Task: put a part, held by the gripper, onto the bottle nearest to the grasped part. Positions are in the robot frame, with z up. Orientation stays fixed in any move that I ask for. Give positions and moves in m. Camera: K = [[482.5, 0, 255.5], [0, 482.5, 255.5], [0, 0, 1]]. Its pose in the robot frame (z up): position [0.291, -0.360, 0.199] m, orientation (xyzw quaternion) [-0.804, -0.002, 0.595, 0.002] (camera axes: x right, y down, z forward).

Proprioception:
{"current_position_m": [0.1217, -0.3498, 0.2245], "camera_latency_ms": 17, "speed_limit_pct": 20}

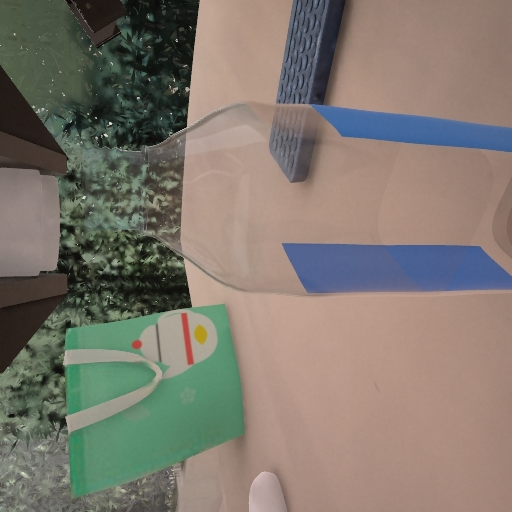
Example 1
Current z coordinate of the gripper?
0.2245
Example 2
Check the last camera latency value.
17 ms
